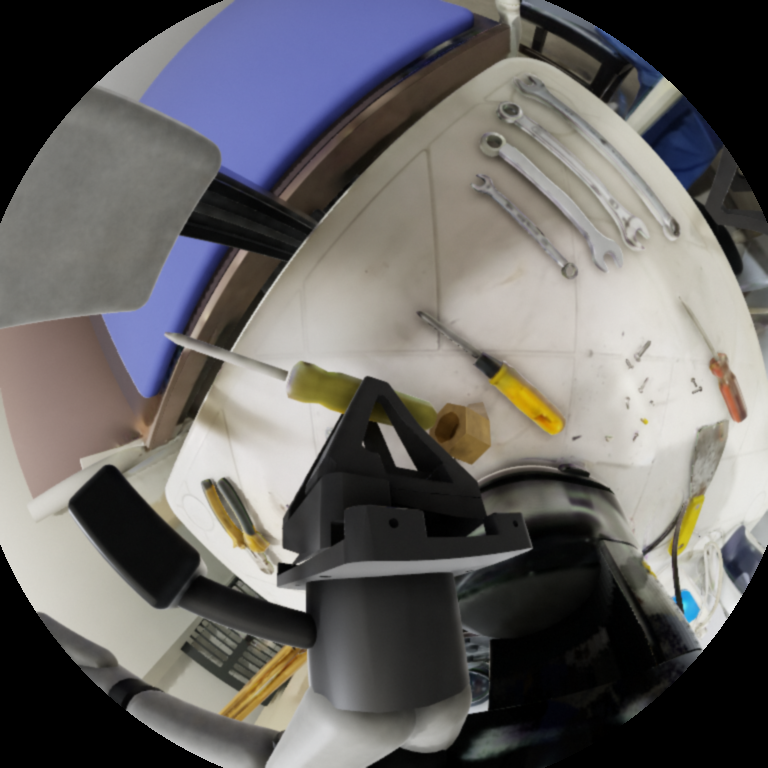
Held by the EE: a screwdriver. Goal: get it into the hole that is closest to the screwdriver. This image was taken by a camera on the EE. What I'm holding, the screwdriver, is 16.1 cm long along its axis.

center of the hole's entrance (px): (446, 427)
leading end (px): (431, 419)
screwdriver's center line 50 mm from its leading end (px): (358, 397)
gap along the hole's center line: 14.3 mm
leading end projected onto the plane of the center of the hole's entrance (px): (446, 427)
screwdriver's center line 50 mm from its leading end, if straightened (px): (365, 384)
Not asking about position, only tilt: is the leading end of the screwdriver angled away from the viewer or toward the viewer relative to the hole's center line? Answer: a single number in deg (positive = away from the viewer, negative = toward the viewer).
-3.9
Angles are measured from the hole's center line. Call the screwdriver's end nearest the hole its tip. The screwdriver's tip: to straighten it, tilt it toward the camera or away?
Away, by 3.9°.
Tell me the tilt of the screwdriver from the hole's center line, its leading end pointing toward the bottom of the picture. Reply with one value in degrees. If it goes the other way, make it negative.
-9.3
